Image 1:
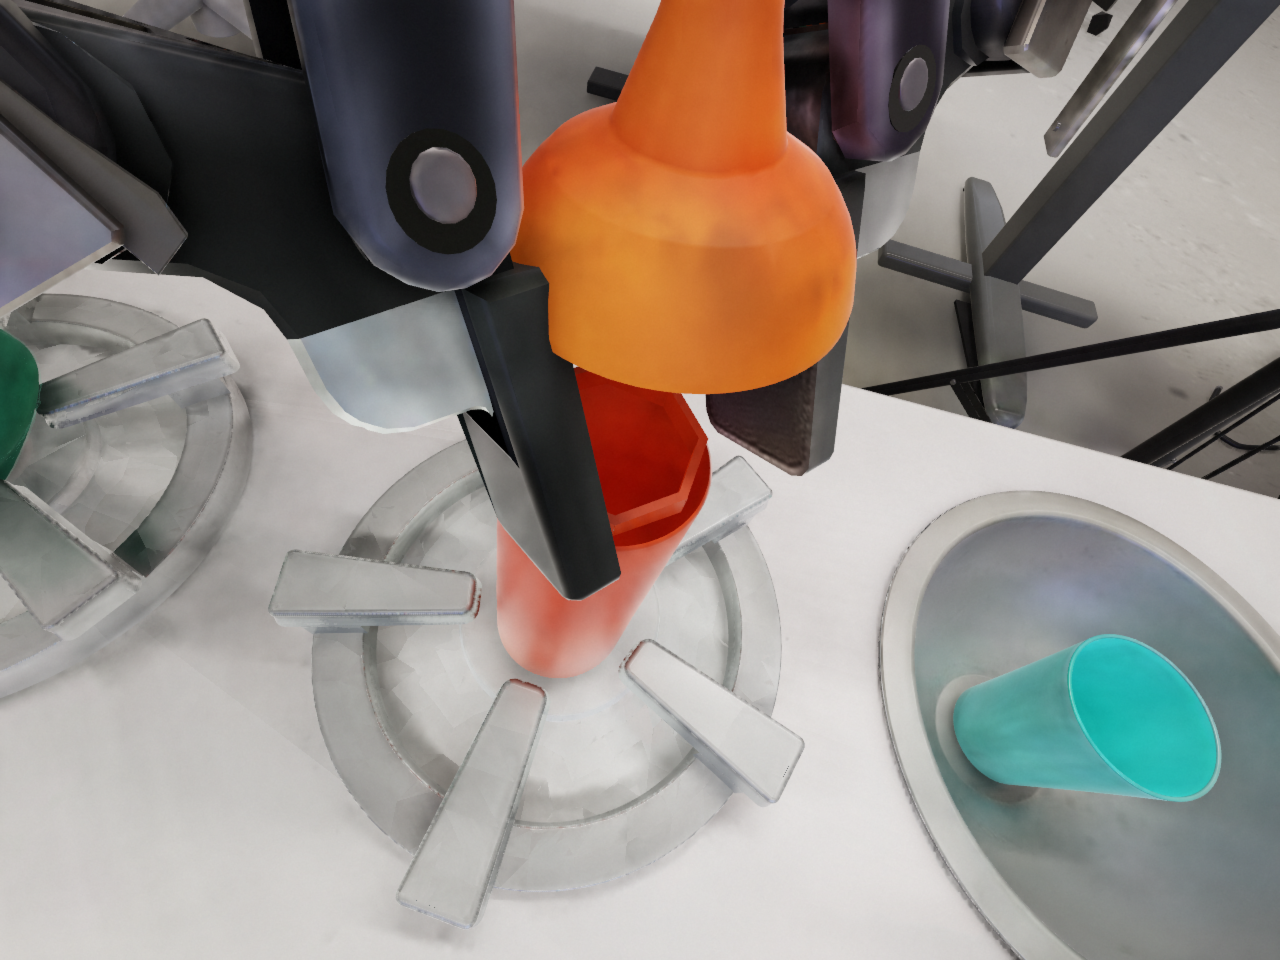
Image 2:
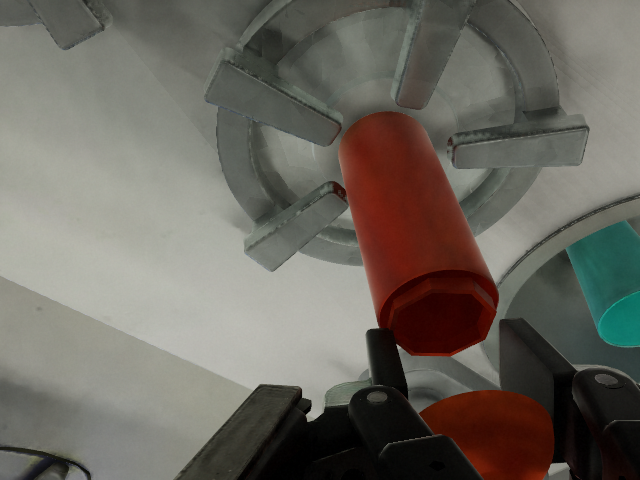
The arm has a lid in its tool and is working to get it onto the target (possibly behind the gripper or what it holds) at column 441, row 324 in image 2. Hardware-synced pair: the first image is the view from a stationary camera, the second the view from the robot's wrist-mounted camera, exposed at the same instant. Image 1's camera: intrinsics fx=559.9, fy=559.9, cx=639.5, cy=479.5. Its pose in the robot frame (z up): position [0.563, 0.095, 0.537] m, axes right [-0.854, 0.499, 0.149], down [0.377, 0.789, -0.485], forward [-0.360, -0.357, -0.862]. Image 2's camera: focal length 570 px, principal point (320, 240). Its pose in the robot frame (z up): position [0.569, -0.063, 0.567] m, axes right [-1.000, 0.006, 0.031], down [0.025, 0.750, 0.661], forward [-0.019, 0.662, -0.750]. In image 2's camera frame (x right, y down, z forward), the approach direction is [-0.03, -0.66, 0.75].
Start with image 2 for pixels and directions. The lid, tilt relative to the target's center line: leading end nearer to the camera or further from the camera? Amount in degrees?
Further, 6.5°
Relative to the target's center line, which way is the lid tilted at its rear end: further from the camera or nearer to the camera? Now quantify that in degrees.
Nearer, 6.5°
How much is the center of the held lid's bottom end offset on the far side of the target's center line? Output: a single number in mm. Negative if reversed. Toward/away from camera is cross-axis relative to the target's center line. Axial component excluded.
2.9
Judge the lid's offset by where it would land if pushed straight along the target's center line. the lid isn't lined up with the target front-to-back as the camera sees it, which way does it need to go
forward, toward the camera
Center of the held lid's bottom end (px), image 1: (674, 270)
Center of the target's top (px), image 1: (612, 434)
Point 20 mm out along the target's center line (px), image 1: (630, 341)
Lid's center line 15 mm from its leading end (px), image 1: (698, 103)
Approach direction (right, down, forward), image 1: [-0.15, 0.48, 0.86]
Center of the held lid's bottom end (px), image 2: (474, 438)
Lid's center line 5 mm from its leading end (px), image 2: (479, 457)
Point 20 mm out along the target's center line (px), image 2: (457, 387)
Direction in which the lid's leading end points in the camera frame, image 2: [-0.01, -0.57, 0.82]
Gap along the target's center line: 32.1 mm
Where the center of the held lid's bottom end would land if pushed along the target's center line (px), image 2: (447, 330)
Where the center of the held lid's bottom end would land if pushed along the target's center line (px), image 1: (631, 442)
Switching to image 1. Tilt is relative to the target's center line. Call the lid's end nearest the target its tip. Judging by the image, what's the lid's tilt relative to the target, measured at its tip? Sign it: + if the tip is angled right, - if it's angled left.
5.0°
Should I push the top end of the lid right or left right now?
Right
